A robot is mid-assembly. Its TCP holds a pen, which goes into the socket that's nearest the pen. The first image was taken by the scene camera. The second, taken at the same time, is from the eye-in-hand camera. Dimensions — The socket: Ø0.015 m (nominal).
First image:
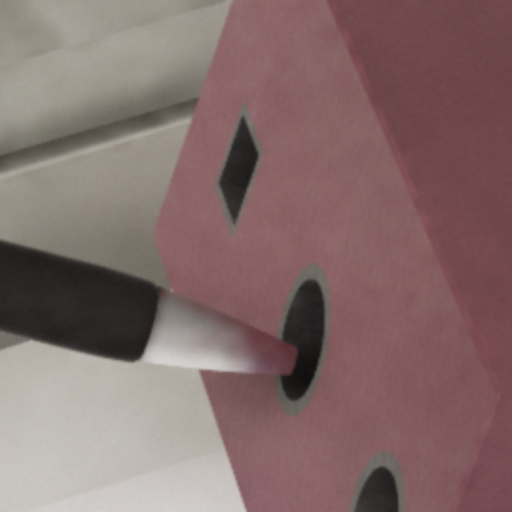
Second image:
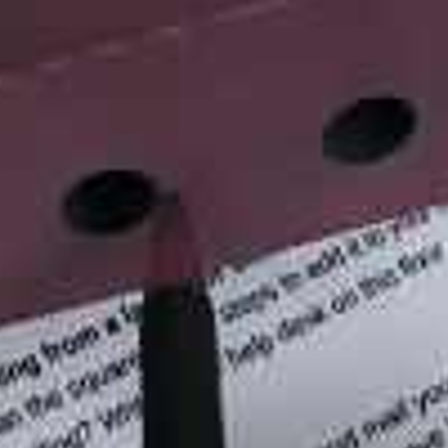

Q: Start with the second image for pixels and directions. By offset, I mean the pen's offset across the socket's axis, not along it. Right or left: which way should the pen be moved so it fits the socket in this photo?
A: left

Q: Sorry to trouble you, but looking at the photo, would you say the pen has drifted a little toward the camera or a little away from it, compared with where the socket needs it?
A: toward

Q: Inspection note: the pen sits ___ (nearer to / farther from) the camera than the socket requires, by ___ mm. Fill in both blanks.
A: Nearer to, 2.4 mm

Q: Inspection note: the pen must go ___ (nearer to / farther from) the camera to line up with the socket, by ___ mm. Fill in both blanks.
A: Farther from, 2.4 mm

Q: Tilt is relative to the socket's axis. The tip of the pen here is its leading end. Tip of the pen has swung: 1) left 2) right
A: 2

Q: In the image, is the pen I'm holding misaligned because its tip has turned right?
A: Yes
